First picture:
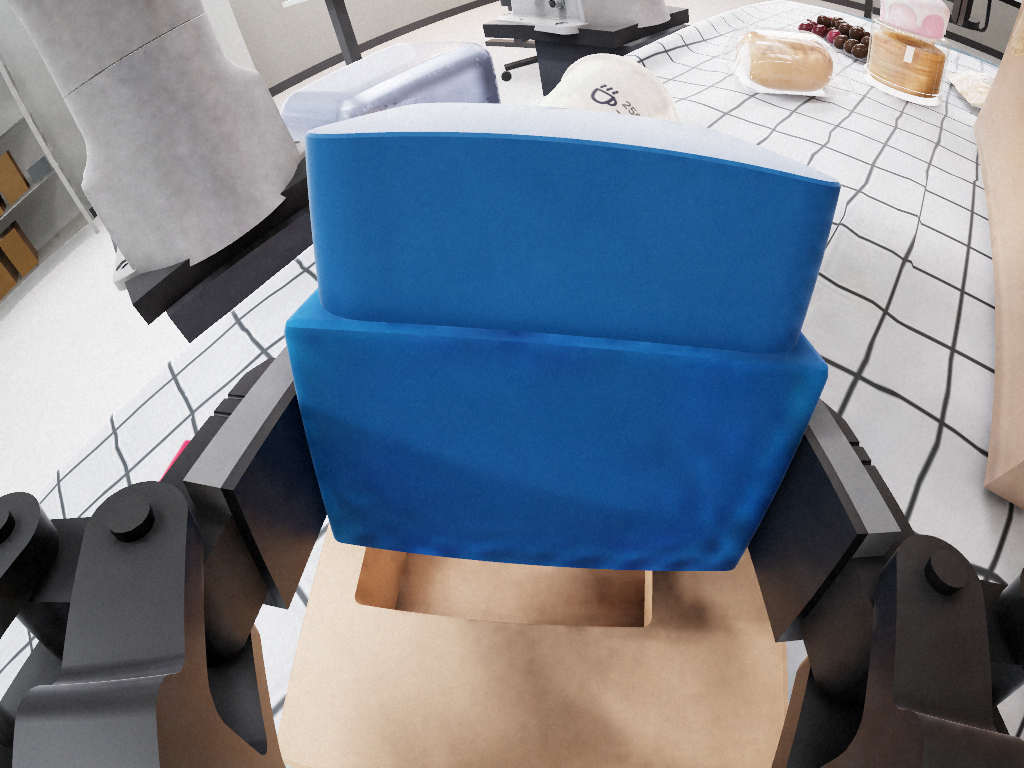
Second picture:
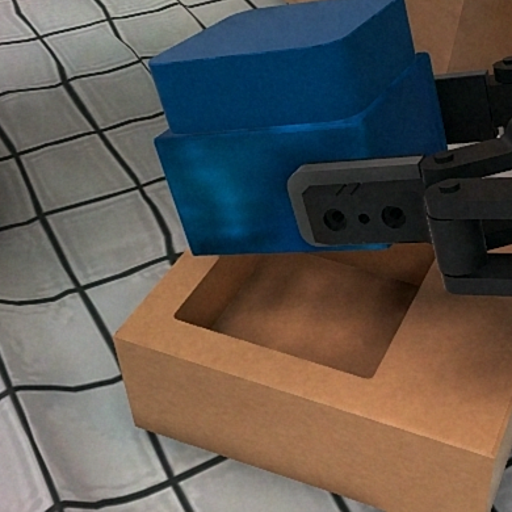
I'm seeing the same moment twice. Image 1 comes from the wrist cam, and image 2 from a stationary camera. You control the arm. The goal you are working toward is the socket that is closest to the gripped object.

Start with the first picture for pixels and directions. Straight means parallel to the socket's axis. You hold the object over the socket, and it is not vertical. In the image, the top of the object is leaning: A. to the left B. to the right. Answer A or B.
B
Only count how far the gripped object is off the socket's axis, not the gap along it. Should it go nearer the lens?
No
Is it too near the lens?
Yes
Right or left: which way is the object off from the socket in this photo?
It's off to the right.
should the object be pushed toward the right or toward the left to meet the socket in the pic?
toward the left
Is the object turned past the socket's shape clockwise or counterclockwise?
counterclockwise
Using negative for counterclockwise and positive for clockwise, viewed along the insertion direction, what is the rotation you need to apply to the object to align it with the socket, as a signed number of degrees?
+4°
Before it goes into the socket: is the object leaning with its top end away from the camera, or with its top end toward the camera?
away
